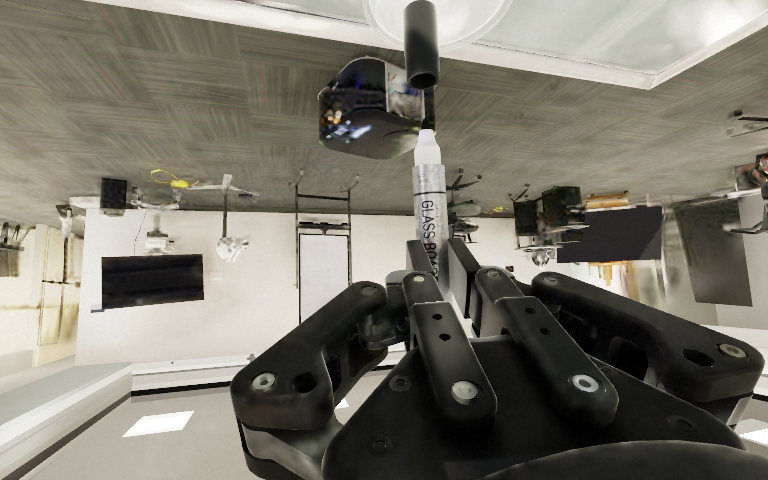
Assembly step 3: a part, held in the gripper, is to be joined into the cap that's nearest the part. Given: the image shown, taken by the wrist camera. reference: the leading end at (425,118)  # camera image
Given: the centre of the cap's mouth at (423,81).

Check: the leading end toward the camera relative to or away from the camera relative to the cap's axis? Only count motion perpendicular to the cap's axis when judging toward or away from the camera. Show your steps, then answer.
Leading end at (425,118), cap at (423,81)
Gap along the axis ≈ 20.4 mm
Pushed straight in, it lands at (423,79)
Its miss has a component of 2.0 px toward the camera
Scale that way ≈ 1.14 px/mm
Offset = 2.0 / 1.14 = 1.8 mm
So: Toward
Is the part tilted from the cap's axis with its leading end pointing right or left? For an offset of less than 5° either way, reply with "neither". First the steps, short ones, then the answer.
Leading end at (425,118)
50 mm back along its center line: (431,220)
If it were straight, that would be at (430,219)
The difference has a component of 0.5 px right
At about 2.12 px/mm, that's 0.5 / 2.12 = 0.2 mm
Its tail end leans asin(0.2 / 50) = 0° that way
So: neither
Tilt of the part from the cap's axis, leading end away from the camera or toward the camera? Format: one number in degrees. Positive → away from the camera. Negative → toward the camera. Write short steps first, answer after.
If it were straight, the part would be seen about 64° from end-on
It's seen about 70° from end-on
Its tail end leans 70 - 64 = 6° away from the camera, so its leading end points toward the camera
So: -6
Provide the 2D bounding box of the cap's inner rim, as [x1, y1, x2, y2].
[409, 73, 436, 88]
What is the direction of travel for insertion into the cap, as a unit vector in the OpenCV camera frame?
[-0.04, -0.99, 0.13]
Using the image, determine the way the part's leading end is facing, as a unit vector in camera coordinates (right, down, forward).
[-0.06, -1.00, 0.03]
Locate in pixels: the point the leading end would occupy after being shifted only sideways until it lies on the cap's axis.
(425,119)
